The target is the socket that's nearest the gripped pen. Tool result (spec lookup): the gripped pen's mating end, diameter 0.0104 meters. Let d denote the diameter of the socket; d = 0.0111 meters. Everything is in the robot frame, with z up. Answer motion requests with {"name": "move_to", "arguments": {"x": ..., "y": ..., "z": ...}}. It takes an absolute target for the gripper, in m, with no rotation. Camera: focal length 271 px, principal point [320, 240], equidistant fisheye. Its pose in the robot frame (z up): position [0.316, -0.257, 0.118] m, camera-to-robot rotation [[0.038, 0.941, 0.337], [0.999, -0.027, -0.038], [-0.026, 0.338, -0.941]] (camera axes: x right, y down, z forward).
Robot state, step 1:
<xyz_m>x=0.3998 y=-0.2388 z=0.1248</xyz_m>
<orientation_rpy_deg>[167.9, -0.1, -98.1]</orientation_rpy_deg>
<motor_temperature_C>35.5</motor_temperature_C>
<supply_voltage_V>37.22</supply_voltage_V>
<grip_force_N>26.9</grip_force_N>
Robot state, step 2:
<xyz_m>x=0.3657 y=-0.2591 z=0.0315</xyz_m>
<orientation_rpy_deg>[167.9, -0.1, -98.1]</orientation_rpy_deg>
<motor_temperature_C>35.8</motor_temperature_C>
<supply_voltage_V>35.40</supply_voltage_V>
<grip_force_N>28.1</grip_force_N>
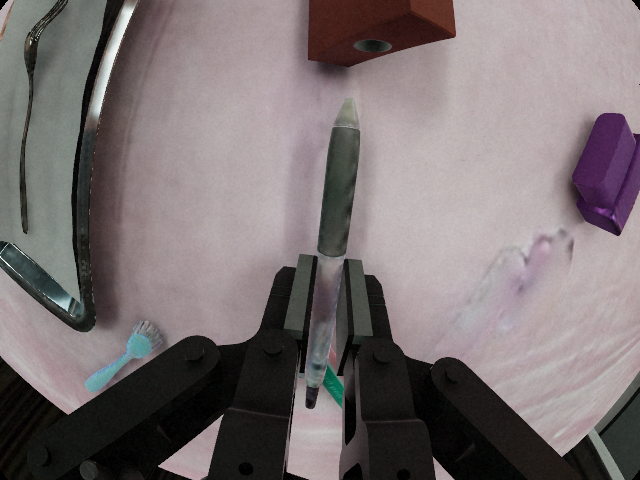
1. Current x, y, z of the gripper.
x=0.3657 y=-0.2591 z=0.0315
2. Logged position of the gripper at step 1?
x=0.3998 y=-0.2388 z=0.1248
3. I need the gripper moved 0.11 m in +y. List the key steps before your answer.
Now at x=0.3657 y=-0.2591 z=0.0315
Move by x=0.0000 y=0.1100 z=0.0000
x: 0.3657 + 0.0000 = 0.3657
y: -0.2591 + 0.1100 = -0.1491
z: 0.0315 + 0.0000 = 0.0315
=> {"name": "move_to", "arguments": {"x": 0.3657, "y": -0.1491, "z": 0.0315}}
